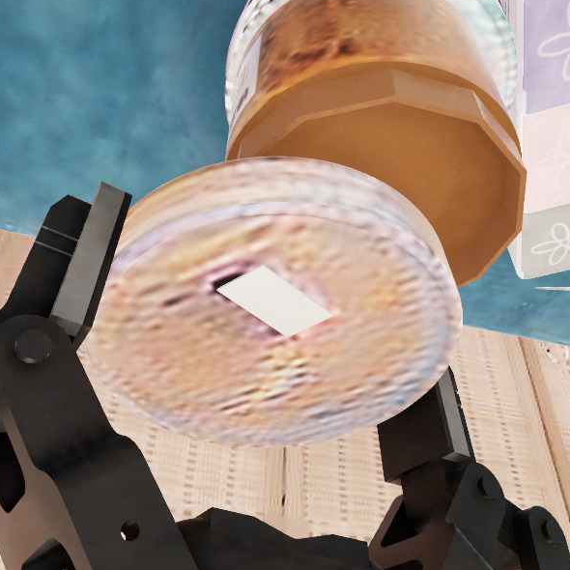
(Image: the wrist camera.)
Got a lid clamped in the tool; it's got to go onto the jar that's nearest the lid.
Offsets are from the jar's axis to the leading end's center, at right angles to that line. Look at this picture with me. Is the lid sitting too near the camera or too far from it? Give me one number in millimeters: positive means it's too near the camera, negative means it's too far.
-4.3 mm

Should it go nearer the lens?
Yes

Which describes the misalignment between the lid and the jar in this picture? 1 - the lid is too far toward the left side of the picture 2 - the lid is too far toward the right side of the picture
1

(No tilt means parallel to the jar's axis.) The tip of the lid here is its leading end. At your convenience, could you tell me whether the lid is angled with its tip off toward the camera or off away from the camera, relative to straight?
Away

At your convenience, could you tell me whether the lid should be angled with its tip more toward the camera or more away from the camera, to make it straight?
Toward

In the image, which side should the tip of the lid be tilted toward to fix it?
Right

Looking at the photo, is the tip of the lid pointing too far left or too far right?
It's pointing too far left.
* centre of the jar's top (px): [371, 228]
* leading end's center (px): [272, 305]
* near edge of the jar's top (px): [378, 96]
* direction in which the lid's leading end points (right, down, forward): [-0.04, -0.67, 0.74]
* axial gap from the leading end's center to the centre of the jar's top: 0.0206 m
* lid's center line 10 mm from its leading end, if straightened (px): [270, 339]
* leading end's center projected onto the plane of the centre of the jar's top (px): [274, 243]
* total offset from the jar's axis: 0.0258 m
